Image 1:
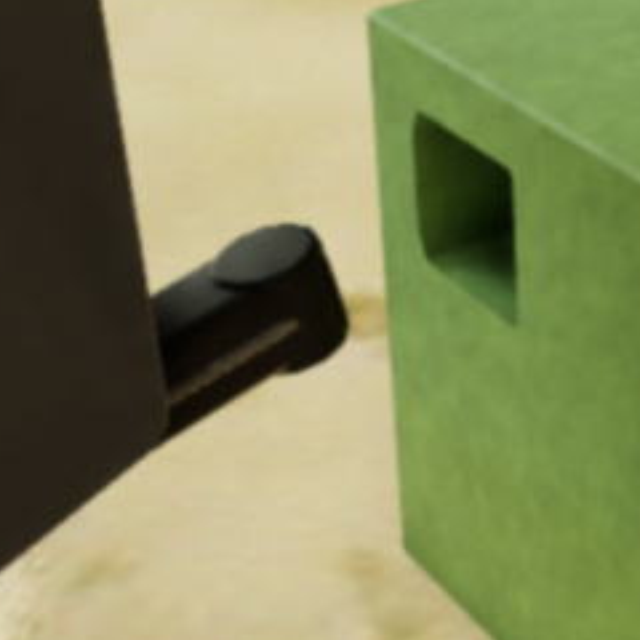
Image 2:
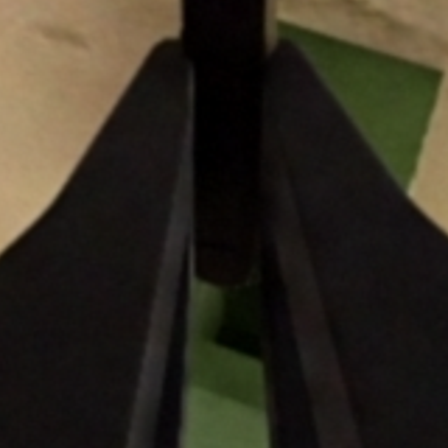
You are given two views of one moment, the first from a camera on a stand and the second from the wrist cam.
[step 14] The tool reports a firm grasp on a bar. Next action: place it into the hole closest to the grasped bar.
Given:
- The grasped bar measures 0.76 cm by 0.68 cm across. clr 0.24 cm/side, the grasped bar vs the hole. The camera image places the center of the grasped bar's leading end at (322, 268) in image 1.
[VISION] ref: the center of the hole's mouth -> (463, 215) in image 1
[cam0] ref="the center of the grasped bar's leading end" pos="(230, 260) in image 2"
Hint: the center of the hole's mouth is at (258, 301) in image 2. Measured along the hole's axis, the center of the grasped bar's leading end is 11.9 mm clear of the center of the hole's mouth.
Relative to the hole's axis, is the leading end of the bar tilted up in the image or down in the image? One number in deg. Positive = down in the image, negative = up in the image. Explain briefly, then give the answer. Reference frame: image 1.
Leading end at (322, 268)
10 mm back along its center line: (189, 349)
If it were straight, that would be at (176, 316)
The difference has a component of 34.8 px down in the image
At about 16.76 px/mm, that's 34.8 / 16.76 = 2.1 mm
Its rear end leans asin(2.1 / 10) = 12° that way, so its leading end points up in the image
Final answer: -12
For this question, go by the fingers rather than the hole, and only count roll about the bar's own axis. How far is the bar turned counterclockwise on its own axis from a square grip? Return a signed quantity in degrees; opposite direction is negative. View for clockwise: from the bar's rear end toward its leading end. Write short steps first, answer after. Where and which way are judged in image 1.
Across its leading end, its midline runs from (306, 222) to (338, 313)
Square in the fingers, that would run from (300, 220) to (345, 316)
So it's rolled about 15° clockwise
Final answer: -15
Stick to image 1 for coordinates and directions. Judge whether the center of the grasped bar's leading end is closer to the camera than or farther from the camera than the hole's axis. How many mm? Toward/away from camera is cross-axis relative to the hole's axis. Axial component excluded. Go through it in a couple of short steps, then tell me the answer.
Image 1: leading end at (322, 268), hole at (463, 215)
Image 2: leading end at (230, 260), hole at (258, 301)
Let g be the gap along the axis, d the offset away from image 1's camera, and s the offset downward in image 1
s ≈ 0.4 mm
In image 1 it looks 9.3 mm out along the axis: 0.89 g + 0.45 d = 9.3
In image 2 it looks -3.0 mm across the axis (right is positive): 0.96 d - 0.28 s = -3.0
Solving: g = 12.0 mm, d = -3.0 mm
Final answer: 3.0 mm closer
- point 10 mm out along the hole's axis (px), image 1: (330, 259)
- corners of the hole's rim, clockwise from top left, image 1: (410, 104), (512, 171), (518, 331), (419, 255)
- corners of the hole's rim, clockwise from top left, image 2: (222, 233), (329, 271), (296, 374), (184, 332)
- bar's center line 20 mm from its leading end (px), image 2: (229, 130)
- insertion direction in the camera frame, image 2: [0.00, 0.61, 0.79]
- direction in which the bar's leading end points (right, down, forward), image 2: [0.00, 0.76, 0.65]
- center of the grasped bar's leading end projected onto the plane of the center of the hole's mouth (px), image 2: (229, 304)
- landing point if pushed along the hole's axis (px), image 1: (485, 214)
